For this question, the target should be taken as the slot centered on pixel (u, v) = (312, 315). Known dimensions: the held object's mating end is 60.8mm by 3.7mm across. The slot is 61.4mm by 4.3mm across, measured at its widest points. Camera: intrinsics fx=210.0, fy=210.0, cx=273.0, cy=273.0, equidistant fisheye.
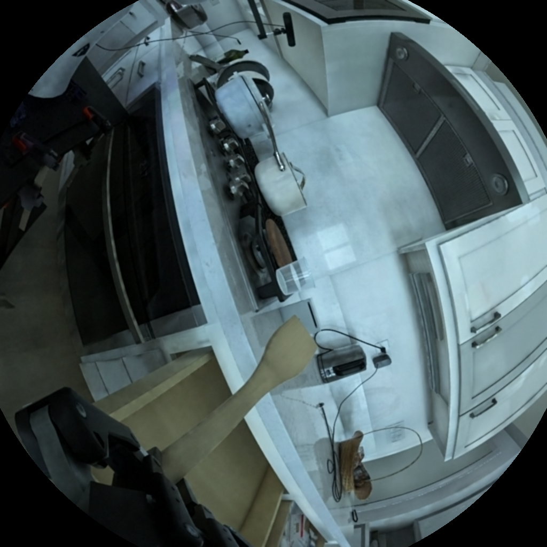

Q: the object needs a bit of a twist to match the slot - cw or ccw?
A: cw
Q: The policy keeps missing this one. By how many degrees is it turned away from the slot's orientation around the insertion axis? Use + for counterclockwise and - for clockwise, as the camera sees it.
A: 16°
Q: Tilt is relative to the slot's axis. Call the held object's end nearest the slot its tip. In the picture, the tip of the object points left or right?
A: right
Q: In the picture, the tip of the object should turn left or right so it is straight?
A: left
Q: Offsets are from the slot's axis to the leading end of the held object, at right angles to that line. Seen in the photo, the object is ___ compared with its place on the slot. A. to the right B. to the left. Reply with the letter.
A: A
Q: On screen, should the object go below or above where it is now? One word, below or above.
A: below
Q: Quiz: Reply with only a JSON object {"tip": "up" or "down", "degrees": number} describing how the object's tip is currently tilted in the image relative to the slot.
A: {"tip": "up", "degrees": 15}
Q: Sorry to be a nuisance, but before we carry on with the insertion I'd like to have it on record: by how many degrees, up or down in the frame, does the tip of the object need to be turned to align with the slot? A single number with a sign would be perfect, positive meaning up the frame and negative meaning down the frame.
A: -15°
